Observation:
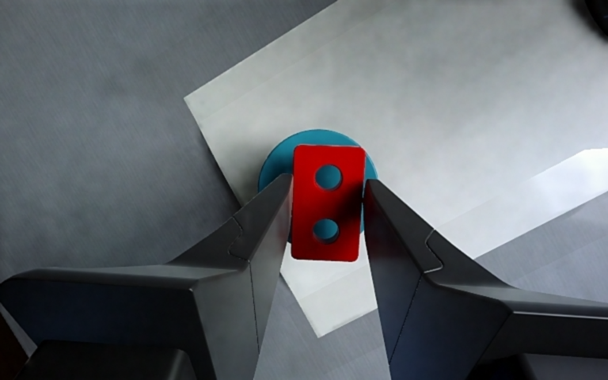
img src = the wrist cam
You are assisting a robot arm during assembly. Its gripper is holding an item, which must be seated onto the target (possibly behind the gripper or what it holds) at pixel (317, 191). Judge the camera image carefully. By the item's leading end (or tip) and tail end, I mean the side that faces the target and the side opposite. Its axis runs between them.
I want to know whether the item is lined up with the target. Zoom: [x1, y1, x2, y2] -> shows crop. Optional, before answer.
[240, 90, 510, 360]
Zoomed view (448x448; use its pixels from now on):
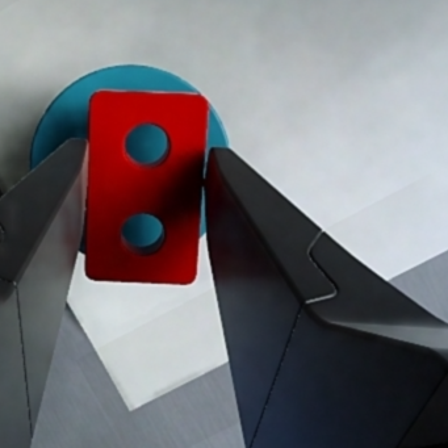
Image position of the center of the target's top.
[129, 167]
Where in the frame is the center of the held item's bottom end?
[143, 184]
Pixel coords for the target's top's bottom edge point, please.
[128, 267]
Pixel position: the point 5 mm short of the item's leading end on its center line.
[144, 189]
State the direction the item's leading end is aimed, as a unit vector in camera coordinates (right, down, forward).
[0.03, -0.19, 0.98]
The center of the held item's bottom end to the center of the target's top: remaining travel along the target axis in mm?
Unclear from nearly end-on: about 0 to 14 mm. A look from the side would help.
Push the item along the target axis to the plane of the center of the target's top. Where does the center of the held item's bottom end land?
[143, 179]
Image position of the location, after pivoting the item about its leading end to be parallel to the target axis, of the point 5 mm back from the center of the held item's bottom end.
[143, 187]
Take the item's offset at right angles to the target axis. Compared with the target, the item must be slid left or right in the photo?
Left
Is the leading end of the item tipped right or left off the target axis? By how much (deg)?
2 degrees left
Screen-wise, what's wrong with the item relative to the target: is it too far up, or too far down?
It's too far down on the screen.
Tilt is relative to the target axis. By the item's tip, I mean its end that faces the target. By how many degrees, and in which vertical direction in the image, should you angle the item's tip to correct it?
6° down
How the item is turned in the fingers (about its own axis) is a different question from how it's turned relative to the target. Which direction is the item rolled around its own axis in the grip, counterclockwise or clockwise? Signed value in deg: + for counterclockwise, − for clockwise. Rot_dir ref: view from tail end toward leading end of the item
1
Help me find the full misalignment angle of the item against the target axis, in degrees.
6
